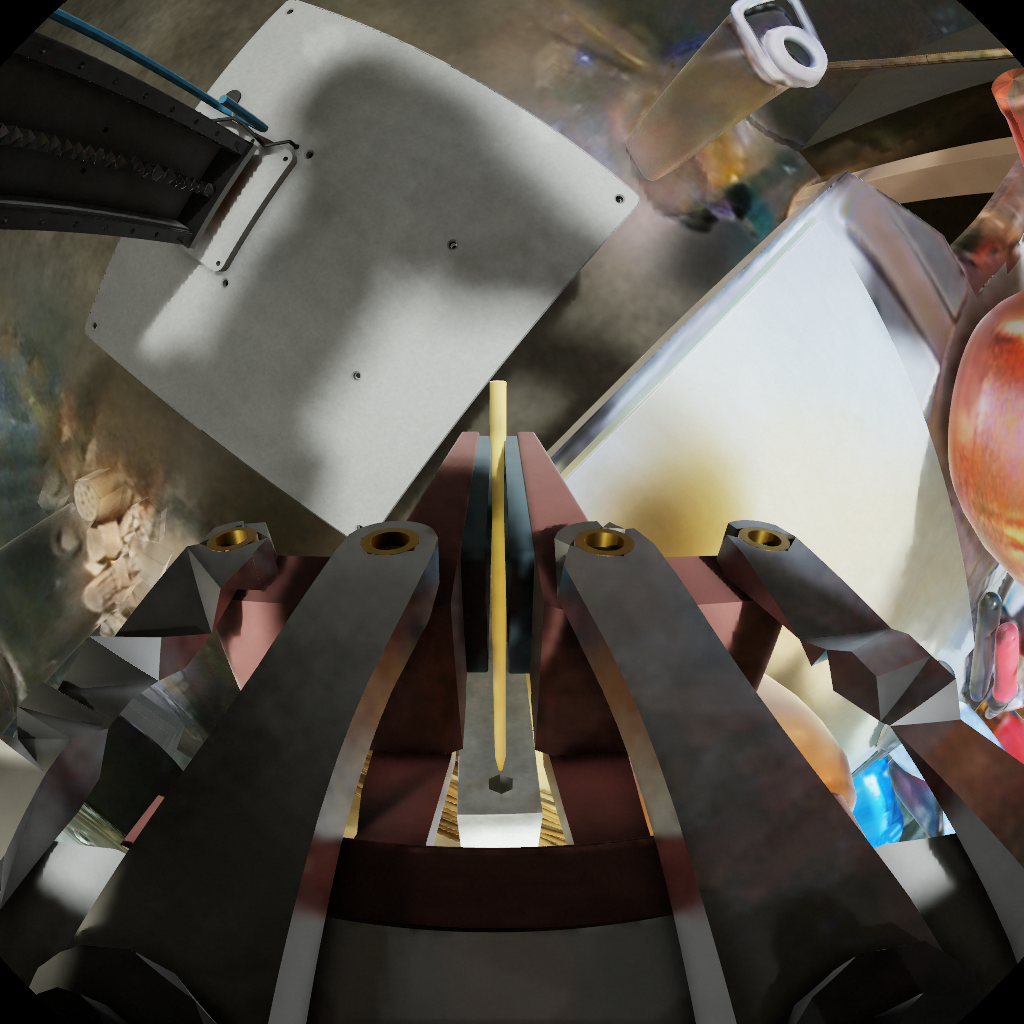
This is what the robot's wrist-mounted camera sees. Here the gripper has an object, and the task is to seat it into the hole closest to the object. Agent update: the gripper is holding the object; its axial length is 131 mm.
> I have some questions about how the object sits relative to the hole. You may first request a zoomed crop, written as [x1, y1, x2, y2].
[470, 700, 570, 800]
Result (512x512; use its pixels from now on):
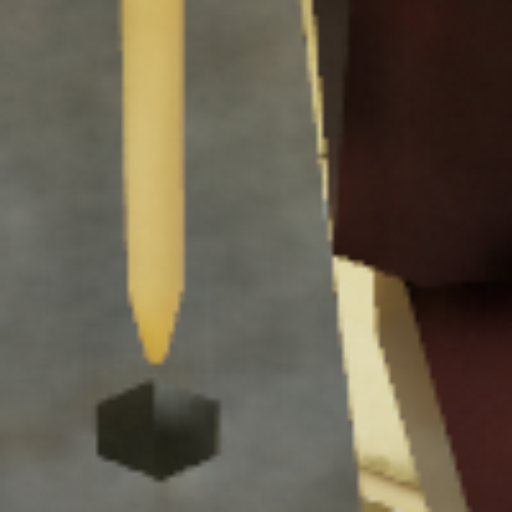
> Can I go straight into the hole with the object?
Not yet. Shift the object 5 mm closer to the camera. Then slide it straight in.
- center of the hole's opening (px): x=158, y=429
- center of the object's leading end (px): x=156, y=355
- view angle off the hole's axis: 34 degrees
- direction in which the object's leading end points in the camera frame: [-0.01, 0.92, 0.38]
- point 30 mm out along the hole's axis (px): x=161, y=165
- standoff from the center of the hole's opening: 2 mm
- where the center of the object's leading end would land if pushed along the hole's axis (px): x=155, y=373
